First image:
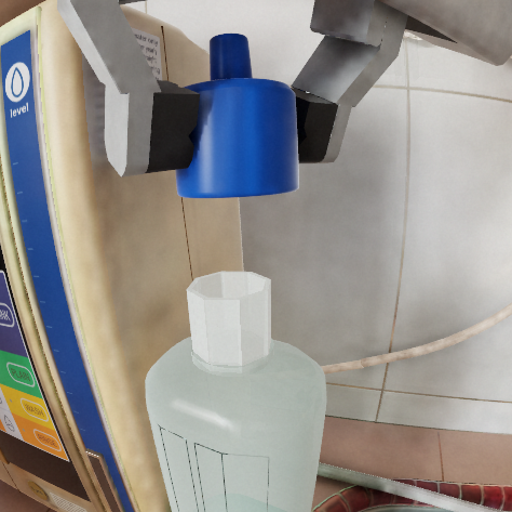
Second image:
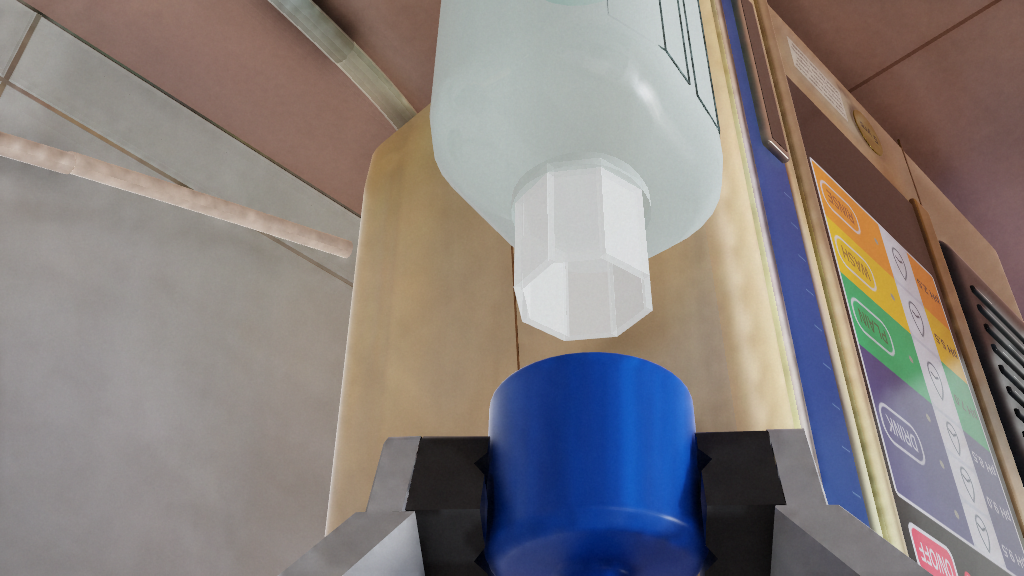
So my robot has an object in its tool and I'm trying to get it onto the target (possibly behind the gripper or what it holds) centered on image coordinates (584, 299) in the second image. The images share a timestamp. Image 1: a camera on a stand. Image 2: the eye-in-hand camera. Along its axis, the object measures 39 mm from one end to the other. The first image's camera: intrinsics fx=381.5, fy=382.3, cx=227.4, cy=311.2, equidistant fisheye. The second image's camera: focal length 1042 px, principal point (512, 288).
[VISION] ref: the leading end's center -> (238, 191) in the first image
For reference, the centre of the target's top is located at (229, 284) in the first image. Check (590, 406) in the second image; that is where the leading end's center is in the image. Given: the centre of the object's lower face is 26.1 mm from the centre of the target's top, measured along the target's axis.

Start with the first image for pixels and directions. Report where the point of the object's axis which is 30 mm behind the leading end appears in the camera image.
(230, 68)
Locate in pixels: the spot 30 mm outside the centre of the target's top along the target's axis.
(223, 174)
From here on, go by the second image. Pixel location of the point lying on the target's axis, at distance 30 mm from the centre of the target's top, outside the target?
(589, 457)
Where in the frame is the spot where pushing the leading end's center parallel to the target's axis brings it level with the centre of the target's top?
(585, 268)
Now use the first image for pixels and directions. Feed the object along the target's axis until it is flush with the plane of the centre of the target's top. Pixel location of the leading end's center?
(242, 292)
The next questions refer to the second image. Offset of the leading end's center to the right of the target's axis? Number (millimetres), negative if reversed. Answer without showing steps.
0
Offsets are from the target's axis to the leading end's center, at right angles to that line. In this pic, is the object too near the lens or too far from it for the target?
Too near
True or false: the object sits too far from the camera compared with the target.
False
